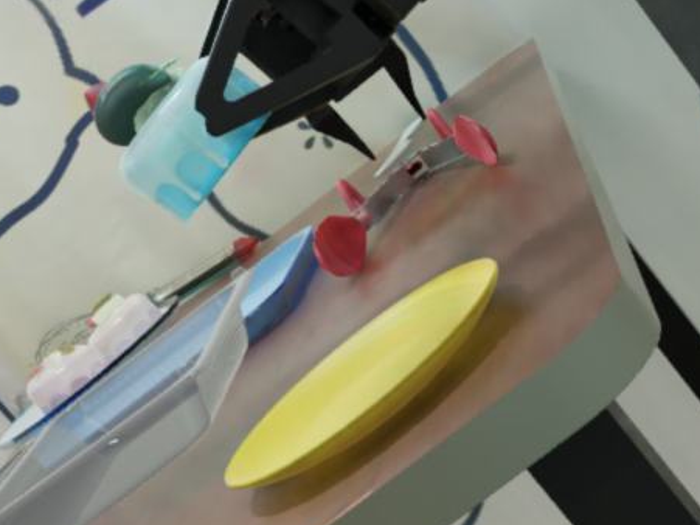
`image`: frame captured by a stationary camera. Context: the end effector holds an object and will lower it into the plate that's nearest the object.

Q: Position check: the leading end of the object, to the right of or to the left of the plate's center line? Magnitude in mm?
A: 14.0 mm right
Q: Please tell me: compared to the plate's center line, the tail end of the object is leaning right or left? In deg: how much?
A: 13° left
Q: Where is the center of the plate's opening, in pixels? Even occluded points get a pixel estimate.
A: x=360, y=367
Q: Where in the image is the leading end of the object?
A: x=231, y=162
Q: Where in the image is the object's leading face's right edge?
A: x=278, y=101
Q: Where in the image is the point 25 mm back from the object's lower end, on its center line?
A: x=183, y=126
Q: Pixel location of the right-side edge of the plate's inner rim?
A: x=488, y=261
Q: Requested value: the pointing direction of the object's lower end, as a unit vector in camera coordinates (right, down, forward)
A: [0.77, 0.60, 0.24]
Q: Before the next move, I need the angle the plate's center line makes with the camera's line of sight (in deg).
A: 79
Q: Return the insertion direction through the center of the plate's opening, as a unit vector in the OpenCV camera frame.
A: [0.60, 0.76, 0.24]
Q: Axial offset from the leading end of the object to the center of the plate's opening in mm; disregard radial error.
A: 102.4 mm
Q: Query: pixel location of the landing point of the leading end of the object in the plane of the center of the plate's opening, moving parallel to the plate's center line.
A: x=381, y=342
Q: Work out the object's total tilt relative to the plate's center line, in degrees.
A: 13
